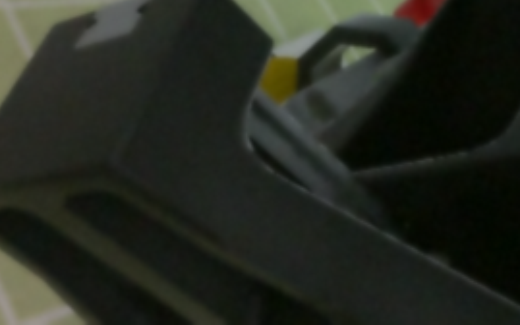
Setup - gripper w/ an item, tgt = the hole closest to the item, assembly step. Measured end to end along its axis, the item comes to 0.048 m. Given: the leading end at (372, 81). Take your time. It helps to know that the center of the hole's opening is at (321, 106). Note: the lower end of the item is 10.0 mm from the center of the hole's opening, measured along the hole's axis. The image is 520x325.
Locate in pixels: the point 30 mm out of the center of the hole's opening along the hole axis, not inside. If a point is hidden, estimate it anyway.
(433, 7)
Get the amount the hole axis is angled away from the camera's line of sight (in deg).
57
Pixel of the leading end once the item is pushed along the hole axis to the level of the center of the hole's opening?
(336, 113)
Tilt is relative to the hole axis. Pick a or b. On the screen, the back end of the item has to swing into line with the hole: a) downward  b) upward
b
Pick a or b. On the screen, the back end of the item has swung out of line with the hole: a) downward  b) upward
a
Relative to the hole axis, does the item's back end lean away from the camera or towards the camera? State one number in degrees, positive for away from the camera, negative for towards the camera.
+3
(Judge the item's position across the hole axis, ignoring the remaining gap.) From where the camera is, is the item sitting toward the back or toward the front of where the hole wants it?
back
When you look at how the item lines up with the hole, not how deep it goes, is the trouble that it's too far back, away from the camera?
Yes
